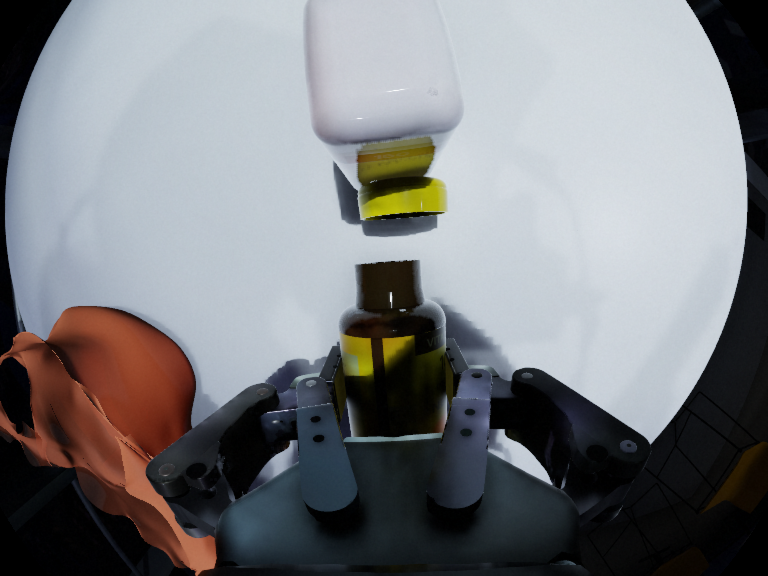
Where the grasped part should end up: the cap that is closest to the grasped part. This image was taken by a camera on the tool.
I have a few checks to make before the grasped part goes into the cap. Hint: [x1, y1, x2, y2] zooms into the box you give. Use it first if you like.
[240, 130, 580, 470]
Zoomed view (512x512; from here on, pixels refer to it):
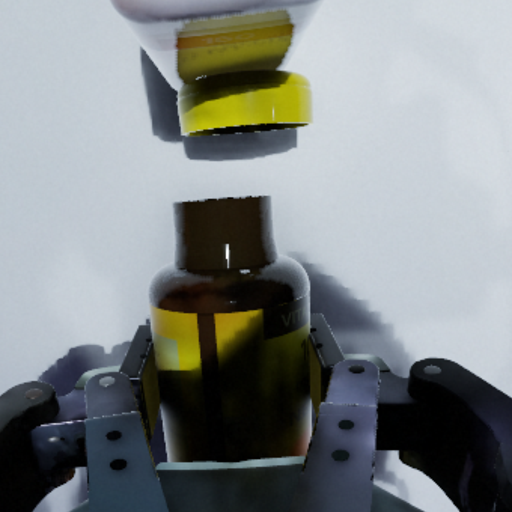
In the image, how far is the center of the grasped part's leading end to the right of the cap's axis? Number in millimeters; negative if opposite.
-9.7
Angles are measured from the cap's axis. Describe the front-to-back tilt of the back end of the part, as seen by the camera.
Leaning toward the camera
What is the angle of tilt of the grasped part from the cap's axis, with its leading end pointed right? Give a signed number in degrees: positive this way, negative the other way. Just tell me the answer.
1
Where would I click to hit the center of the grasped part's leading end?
[221, 198]
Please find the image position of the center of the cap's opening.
[247, 129]
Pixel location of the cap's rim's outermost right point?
[309, 124]
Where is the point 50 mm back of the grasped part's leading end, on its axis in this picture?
[232, 355]
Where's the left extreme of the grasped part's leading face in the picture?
[171, 202]
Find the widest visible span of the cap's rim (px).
122 px
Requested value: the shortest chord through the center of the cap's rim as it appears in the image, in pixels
8 px
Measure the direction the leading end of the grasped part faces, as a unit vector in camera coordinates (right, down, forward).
[-0.07, -0.99, -0.10]
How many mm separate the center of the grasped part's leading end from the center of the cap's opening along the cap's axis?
20.2 mm
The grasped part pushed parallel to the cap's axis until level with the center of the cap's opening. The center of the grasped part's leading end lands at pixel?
[215, 131]
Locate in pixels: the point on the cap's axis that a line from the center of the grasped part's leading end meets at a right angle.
[253, 195]
